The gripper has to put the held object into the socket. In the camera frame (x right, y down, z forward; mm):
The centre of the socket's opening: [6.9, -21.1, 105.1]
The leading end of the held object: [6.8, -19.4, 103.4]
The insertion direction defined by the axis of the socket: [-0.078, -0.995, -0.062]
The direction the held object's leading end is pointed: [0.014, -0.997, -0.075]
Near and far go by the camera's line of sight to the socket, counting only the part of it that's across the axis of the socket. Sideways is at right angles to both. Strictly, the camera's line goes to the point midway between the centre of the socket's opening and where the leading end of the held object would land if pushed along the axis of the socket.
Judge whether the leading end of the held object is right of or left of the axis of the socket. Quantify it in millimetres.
0.0 mm
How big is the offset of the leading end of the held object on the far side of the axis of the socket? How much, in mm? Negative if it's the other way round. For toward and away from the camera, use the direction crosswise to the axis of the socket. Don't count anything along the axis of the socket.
-1.8
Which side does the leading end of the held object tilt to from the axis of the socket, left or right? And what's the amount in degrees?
Right, 5°
